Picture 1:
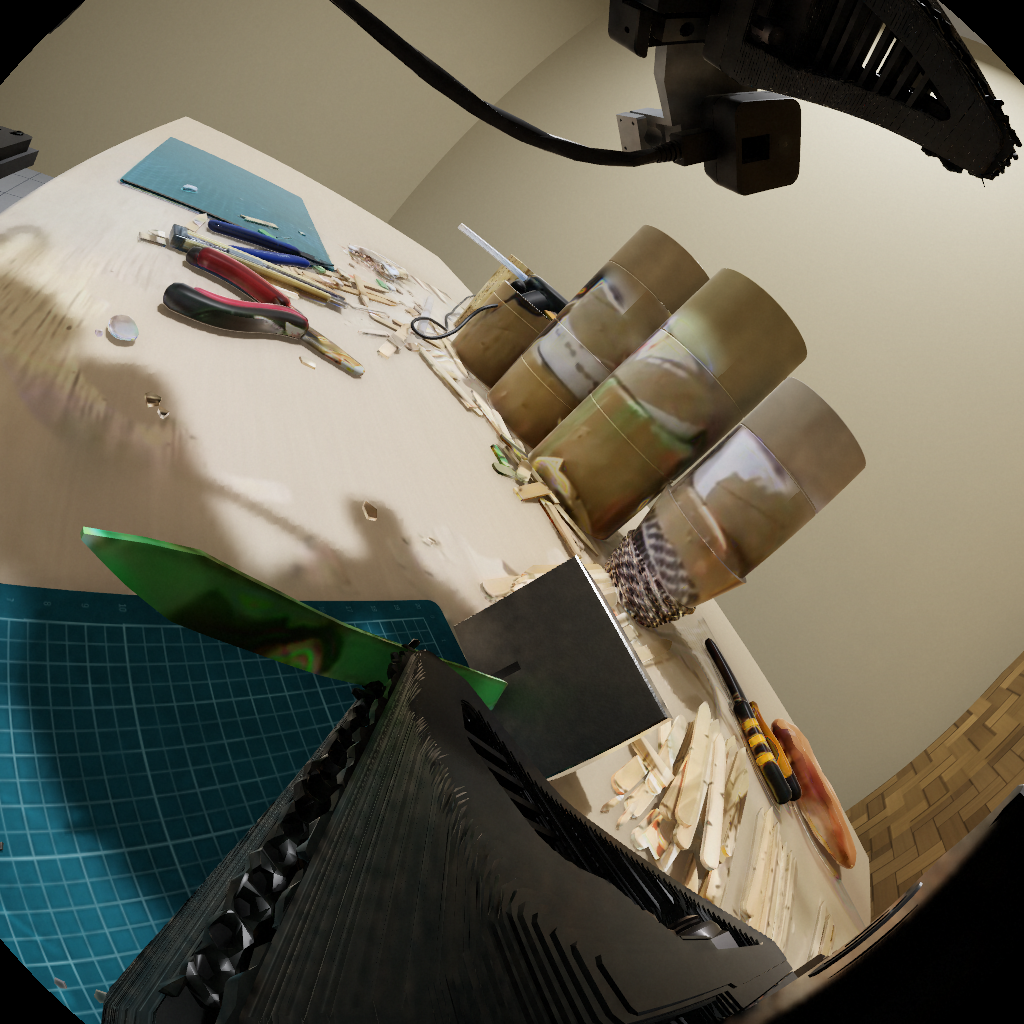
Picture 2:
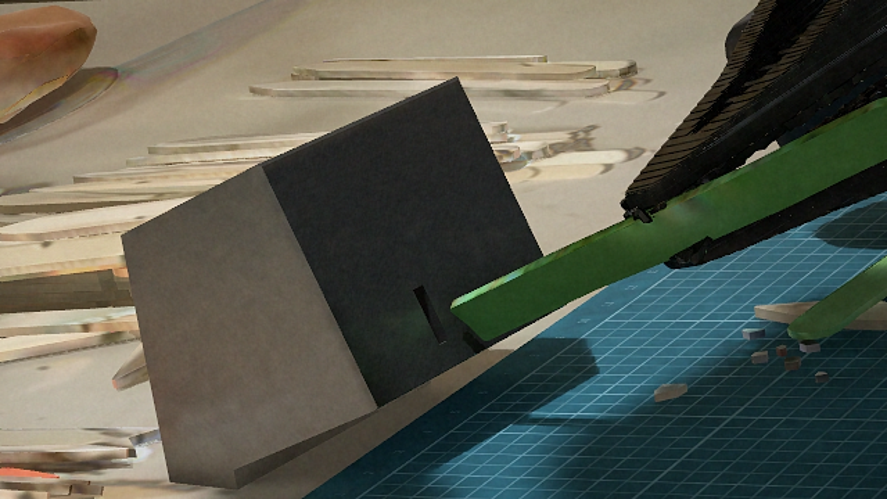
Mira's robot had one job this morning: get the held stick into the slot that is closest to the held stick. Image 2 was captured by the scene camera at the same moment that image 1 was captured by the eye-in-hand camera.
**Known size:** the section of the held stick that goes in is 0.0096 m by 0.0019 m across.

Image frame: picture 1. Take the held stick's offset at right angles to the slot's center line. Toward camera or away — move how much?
0.7 mm away from the camera.
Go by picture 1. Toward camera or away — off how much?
0.7 mm toward the camera.
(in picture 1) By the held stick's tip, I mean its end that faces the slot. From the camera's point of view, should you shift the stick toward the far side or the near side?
The far side
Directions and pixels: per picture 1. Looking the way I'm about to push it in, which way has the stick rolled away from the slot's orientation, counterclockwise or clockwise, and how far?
Counterclockwise, 33°.
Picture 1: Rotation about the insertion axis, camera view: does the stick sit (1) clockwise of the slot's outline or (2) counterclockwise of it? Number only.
2
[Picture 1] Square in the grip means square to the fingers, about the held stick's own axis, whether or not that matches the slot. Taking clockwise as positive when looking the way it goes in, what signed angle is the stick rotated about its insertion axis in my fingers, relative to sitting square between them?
-24°
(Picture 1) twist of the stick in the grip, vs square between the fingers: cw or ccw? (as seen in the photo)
ccw
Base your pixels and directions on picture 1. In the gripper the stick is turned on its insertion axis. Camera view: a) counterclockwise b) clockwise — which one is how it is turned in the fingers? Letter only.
a
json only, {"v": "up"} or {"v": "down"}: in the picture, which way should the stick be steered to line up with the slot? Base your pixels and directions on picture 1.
{"v": "up"}
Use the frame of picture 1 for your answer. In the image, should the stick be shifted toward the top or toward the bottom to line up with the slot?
Toward the top
